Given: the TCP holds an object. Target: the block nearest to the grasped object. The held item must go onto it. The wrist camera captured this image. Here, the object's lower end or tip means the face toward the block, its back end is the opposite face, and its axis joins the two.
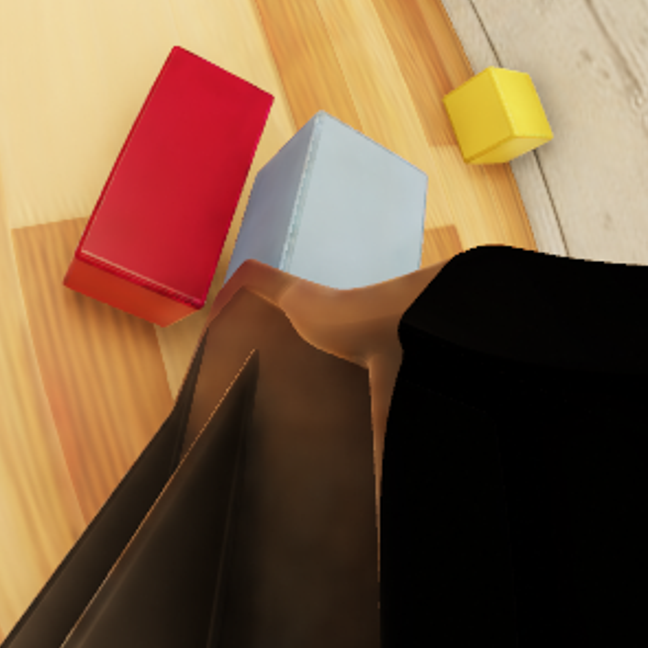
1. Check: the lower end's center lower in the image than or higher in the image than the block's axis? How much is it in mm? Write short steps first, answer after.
Lower end at (278, 314), block at (187, 162)
Gap along the axis ≈ 6.1 mm
Pushed straight on, it lands at (265, 318)
Its miss has a component of 145.7 px toward the bottom of the picture
Scale that way ≈ 4.34 px/mm
Offset = 145.7 / 4.34 = 33.6 mm
Answer: 33.6 mm lower
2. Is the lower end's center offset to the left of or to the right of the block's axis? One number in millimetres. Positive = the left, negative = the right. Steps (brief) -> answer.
Lower end at (278, 314), block at (187, 162)
Gap along the axis ≈ 6.1 mm
Pushed straight on, it lands at (265, 318)
Its miss has a component of 83.9 px to the right
Scale that way ≈ 4.28 px/mm
Offset = 83.9 / 4.28 = 19.6 mm
Answer: -19.6
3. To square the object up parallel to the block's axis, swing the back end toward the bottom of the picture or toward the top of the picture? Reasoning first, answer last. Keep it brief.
Lower end at (278, 314)
20 mm back along its center line: (332, 285)
If it were straight, that would be at (330, 295)
The difference has a component of 10.1 px toward the top of the picture
At about 5.46 px/mm, that's 10.1 / 5.46 = 1.8 mm
Its back end leans asin(1.8 / 20) = 5° that way, so its lower end points toward the bottom of the picture
Answer: Down
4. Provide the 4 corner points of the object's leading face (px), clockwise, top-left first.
(254, 172), (353, 224), (305, 471), (179, 432)
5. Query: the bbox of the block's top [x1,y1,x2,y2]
[72, 40, 278, 311]
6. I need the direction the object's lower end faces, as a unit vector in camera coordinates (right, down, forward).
[-0.47, 0.30, 0.83]
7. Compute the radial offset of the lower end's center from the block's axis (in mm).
38.9
